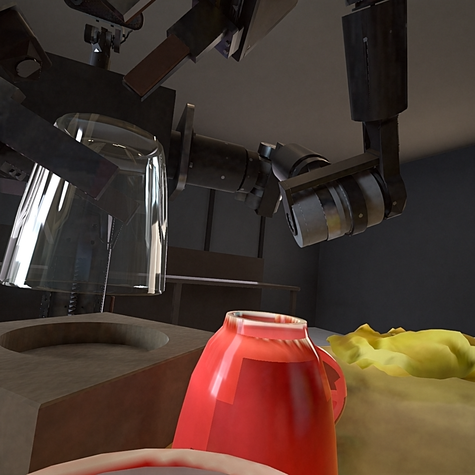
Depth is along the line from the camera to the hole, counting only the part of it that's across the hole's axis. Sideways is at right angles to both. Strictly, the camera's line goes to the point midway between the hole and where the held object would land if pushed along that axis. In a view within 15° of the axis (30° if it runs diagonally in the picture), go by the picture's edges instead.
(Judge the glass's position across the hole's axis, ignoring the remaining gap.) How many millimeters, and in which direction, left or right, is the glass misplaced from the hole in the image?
4.6 mm, left
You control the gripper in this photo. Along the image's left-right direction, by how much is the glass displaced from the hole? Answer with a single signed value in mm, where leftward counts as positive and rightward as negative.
+4.6 mm
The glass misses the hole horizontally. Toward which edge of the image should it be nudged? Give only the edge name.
right
